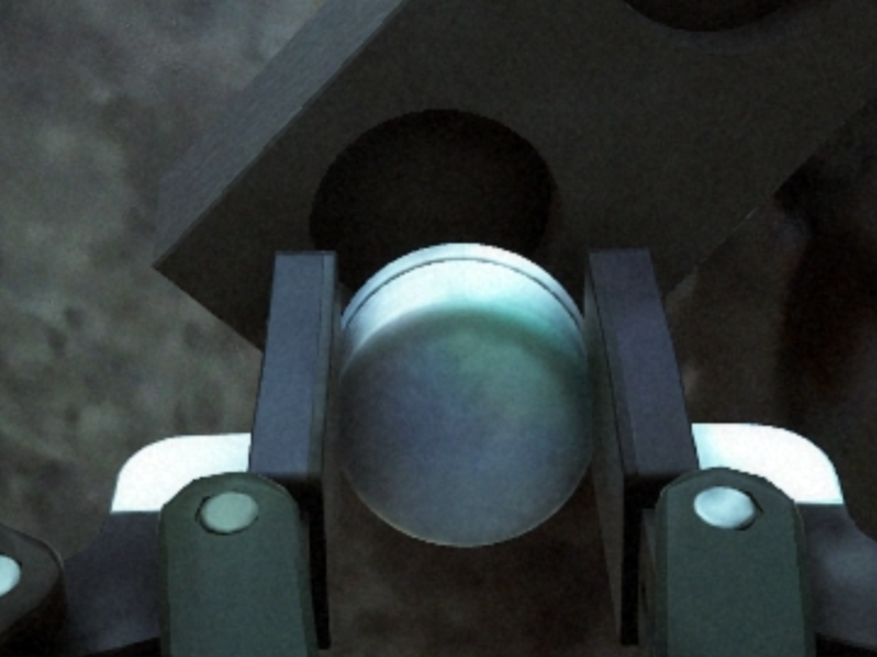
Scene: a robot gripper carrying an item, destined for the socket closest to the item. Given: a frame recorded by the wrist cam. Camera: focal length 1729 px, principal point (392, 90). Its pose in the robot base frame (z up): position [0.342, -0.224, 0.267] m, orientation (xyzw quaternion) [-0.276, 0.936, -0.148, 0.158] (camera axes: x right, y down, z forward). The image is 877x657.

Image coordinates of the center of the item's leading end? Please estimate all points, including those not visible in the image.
(461, 368)

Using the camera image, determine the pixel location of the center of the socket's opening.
(437, 230)

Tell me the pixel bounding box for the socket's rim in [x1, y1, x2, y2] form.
[309, 110, 563, 345]

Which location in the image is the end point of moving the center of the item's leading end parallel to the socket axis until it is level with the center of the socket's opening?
(446, 312)

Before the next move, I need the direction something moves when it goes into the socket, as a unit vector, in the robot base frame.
[0.58, -0.38, -0.72]

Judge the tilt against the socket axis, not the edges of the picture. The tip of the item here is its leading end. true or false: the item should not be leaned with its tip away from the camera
true

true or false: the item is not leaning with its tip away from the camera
false

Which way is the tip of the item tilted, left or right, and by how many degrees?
Right, 3 degrees

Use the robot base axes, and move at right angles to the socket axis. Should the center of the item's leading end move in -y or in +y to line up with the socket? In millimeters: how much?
-y, 6.7 mm

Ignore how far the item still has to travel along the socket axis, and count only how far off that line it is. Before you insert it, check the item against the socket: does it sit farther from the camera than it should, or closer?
Farther

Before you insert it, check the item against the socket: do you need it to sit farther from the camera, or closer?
Closer

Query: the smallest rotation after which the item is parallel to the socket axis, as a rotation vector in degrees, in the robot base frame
[-3, -7, 2]
